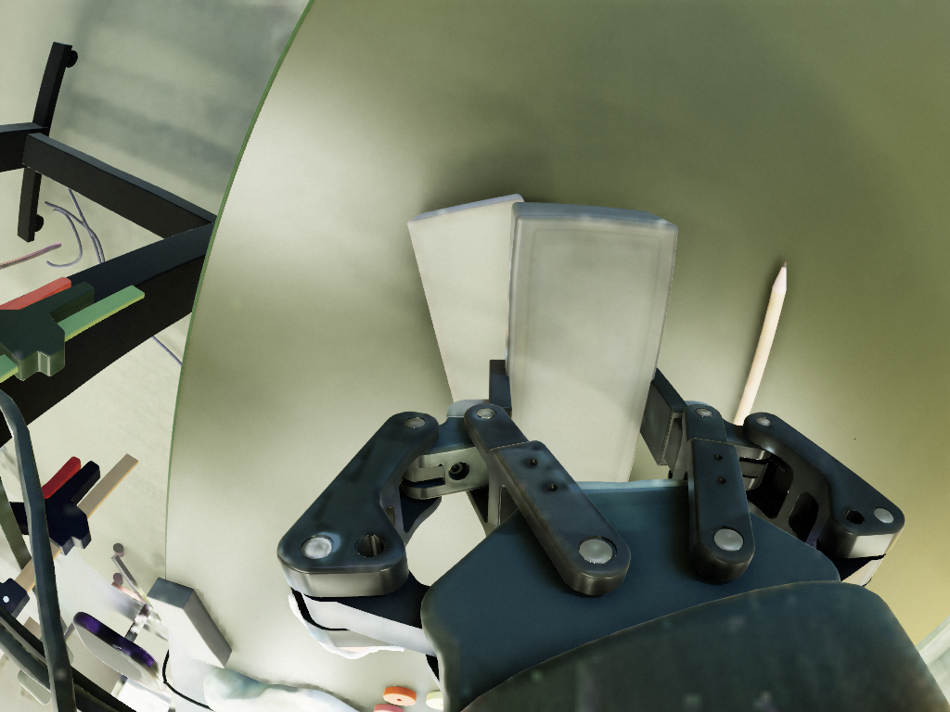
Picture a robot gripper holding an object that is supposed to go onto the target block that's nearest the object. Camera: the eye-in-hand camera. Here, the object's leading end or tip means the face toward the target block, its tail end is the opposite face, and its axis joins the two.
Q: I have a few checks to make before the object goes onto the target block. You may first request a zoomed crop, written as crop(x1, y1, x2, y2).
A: crop(310, 140, 770, 600)
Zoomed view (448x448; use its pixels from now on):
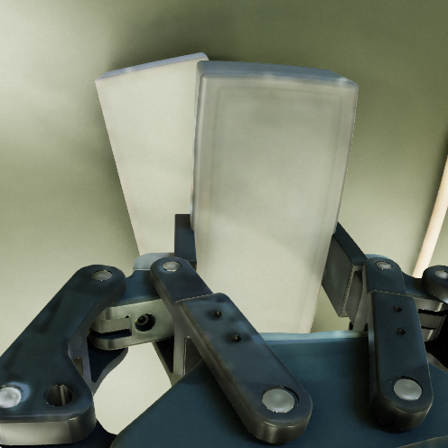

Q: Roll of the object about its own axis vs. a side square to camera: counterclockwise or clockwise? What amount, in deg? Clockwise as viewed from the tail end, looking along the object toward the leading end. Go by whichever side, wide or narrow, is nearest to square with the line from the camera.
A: Clockwise, 21 degrees

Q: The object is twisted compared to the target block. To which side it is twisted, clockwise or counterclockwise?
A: Clockwise

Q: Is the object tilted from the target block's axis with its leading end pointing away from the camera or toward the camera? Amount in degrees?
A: Toward, 2 degrees

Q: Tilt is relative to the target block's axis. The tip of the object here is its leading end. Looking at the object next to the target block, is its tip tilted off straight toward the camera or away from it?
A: Its tip is tilted off toward the camera.

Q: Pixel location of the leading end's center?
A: [250, 219]

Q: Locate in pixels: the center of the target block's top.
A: [179, 202]

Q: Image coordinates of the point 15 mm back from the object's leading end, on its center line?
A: [255, 237]

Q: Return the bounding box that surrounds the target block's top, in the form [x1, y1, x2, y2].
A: [94, 57, 247, 316]

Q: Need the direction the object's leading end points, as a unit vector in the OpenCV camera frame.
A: [0.04, -0.44, 0.90]

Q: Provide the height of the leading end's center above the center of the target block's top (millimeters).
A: 24.4 mm

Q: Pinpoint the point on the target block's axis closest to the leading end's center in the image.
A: [179, 226]

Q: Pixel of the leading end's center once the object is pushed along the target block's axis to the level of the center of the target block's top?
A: [243, 196]
